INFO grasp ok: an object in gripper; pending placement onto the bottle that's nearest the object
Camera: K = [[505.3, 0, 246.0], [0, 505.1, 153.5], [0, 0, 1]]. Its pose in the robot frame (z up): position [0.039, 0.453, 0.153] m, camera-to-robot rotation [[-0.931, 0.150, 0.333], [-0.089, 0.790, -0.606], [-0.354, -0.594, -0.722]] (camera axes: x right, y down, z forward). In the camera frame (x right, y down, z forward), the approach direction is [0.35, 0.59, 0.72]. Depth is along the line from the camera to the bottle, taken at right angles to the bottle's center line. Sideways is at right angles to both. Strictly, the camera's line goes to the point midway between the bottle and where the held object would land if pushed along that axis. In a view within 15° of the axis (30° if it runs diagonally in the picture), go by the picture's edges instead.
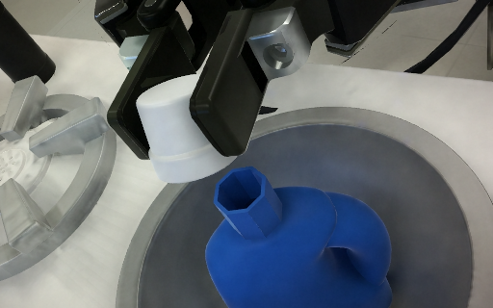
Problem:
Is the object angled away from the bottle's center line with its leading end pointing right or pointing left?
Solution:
Left
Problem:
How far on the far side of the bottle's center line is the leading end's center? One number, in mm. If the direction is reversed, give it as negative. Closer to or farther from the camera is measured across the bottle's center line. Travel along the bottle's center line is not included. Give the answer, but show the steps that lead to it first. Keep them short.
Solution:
Leading end at (198, 160), bottle at (239, 189)
Gap along the axis ≈ 29.8 mm
Pushed straight on, it lands at (236, 212)
Its miss has a component of 17.3 px to the near side
Scale that way ≈ 2.27 px/mm
Offset = 17.3 / 2.27 = 7.6 mm
Final answer: -7.6
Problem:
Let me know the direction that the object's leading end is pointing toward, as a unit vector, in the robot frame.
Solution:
[0.01, 0.42, -0.91]
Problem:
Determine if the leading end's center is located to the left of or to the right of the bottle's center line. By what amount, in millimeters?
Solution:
Left, 5.4 mm
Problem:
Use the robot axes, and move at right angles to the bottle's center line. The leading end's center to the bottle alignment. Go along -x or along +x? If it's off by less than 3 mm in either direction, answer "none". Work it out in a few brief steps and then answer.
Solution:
Move right ≈ 5.4 mm, along [-0.83, -0.56, 0.00]
Move to the far side ≈ 7.6 mm, along [0.56, -0.83, 0.00]
x: 5.4 × -0.83 + 7.6 × 0.56 = -0.2 mm
Final answer: none
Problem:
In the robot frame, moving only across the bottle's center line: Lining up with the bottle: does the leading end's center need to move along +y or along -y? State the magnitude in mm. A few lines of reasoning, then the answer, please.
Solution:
Move right ≈ 5.4 mm, along [-0.83, -0.56, 0.00]
Move to the far side ≈ 7.6 mm, along [0.56, -0.83, 0.00]
y: 5.4 × -0.56 + 7.6 × -0.83 = -9.3 mm
Final answer: -y, 9.3 mm
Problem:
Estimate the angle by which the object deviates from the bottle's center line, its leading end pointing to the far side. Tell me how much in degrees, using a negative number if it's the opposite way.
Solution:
-21
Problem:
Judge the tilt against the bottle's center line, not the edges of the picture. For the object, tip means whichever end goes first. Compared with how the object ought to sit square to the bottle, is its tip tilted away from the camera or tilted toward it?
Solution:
Toward it
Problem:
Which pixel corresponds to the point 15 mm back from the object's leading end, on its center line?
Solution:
(181, 114)
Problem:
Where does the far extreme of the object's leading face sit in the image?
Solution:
(186, 148)
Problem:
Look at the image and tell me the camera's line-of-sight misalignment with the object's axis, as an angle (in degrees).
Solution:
67°
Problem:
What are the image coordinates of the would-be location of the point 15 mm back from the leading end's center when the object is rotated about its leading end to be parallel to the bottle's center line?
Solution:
(175, 128)
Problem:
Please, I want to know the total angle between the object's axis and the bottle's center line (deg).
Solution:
25°
